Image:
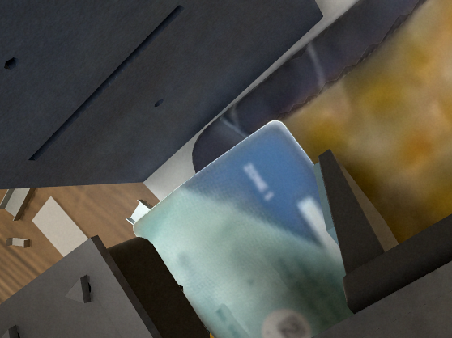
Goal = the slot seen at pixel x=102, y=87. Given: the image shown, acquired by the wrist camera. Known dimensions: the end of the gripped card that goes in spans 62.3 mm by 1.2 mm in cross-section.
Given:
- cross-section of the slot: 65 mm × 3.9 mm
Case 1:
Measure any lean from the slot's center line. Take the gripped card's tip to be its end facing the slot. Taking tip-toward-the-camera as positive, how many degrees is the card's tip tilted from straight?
12 degrees
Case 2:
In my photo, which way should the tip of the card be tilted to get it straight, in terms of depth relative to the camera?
Away from the camera
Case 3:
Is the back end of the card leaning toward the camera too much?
No
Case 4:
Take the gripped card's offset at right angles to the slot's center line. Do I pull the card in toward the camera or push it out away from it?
Pull it in toward the camera, 21.0 mm.
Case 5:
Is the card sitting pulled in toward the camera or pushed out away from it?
Pushed out away from the camera, 21.0 mm.
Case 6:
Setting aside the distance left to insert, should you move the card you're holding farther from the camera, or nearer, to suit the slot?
Nearer
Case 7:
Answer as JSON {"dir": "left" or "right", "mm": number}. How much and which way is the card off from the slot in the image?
{"dir": "right", "mm": 7.4}
